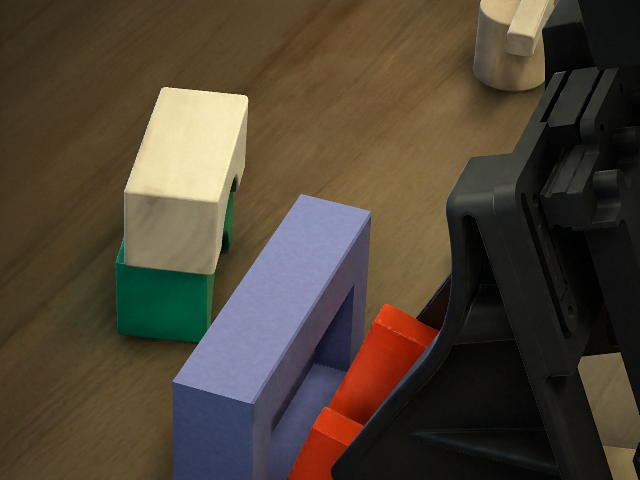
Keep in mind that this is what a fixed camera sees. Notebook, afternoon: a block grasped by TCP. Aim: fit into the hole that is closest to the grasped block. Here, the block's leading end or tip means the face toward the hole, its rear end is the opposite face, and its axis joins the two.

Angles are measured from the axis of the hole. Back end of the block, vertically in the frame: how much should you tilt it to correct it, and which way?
12.9°, up
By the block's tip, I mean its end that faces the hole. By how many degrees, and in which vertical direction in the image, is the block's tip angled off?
12.9° up
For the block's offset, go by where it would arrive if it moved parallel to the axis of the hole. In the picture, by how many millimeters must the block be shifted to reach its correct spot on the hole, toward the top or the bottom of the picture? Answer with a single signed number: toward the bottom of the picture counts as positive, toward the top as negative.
+1 mm
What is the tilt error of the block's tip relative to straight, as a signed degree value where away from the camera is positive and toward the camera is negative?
-11.4°
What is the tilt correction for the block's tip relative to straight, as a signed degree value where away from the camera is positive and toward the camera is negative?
+11.4°
